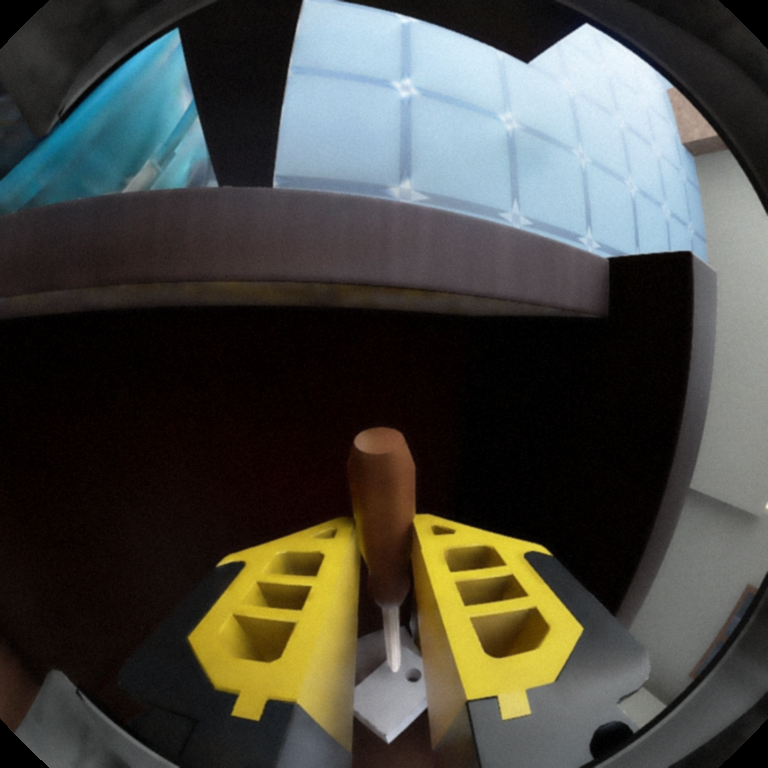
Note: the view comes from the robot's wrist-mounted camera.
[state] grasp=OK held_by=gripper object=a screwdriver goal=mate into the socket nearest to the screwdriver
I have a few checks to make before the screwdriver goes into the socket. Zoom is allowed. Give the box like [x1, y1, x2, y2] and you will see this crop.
[360, 630, 460, 730]
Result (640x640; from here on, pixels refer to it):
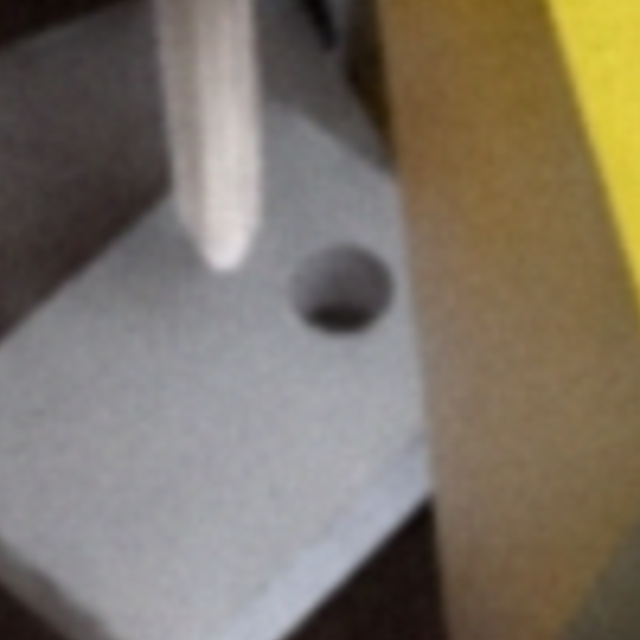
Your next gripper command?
Shift the screwdriver 8.7 mm right and 2.0 mm toward the camera. Then guide it straight in.
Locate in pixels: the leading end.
(224, 252)
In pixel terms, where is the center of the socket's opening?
(341, 289)
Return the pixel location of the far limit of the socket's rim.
(339, 244)
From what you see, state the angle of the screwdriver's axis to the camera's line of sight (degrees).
21 degrees
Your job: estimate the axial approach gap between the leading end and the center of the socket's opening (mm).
4.6 mm
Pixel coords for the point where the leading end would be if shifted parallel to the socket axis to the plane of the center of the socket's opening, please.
(225, 270)
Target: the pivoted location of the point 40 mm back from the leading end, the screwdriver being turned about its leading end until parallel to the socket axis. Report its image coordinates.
(206, 49)
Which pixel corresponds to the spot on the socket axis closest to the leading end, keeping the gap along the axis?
(342, 271)
